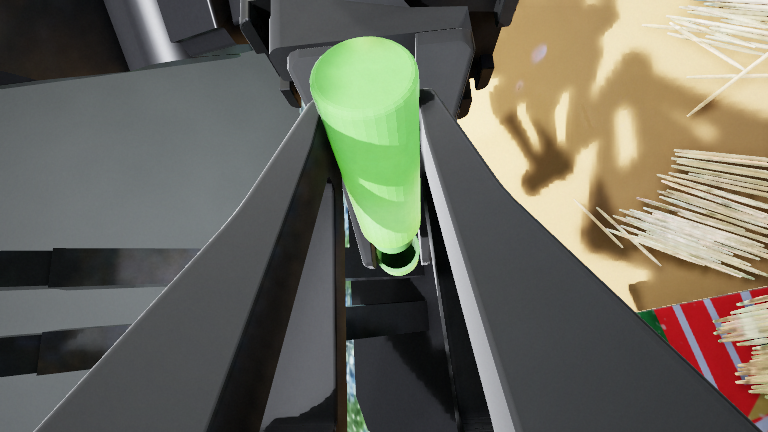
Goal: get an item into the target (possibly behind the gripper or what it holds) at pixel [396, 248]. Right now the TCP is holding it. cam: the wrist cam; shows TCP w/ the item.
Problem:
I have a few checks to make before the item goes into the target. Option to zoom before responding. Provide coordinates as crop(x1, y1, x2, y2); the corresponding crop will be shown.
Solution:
crop(310, 110, 500, 300)
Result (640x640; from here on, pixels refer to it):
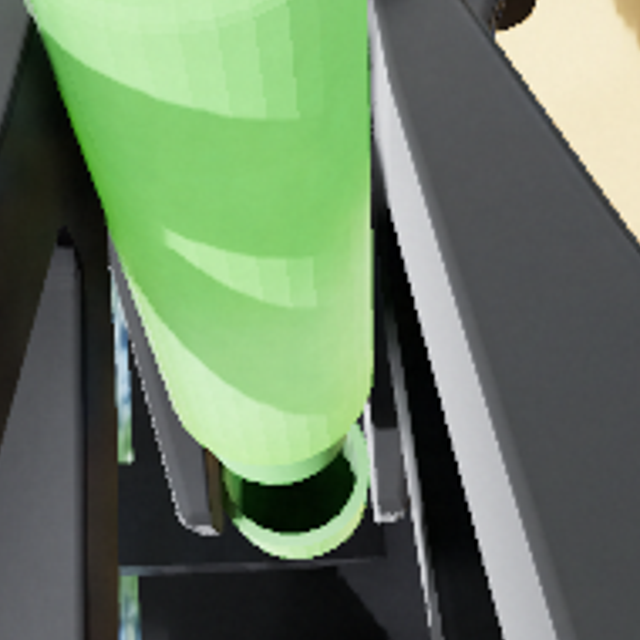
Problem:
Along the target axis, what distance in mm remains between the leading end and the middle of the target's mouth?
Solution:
Unclear when looking along the axis: about 19 to 35 mm. A look from the side would settle it.
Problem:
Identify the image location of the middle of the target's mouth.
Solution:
[290, 467]
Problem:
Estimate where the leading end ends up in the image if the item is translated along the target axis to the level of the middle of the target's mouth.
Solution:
[287, 452]
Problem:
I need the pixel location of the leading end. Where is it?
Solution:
[277, 414]
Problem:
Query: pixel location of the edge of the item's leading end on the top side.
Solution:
[278, 348]
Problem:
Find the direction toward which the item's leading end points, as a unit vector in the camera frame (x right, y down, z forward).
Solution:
[0.09, 0.44, 0.89]
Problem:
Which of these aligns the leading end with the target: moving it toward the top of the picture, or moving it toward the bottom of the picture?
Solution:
Down
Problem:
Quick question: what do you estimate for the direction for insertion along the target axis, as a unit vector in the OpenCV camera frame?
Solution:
[0.07, 0.22, 0.97]
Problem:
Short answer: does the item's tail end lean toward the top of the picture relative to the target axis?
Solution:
Yes
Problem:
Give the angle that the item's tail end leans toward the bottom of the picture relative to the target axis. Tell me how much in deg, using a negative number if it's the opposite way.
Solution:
-14
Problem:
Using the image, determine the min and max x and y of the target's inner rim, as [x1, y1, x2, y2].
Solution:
[224, 402, 357, 533]
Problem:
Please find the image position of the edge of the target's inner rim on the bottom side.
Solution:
[291, 535]
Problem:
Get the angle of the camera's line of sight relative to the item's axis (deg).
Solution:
24
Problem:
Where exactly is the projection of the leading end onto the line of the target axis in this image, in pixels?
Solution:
[280, 432]
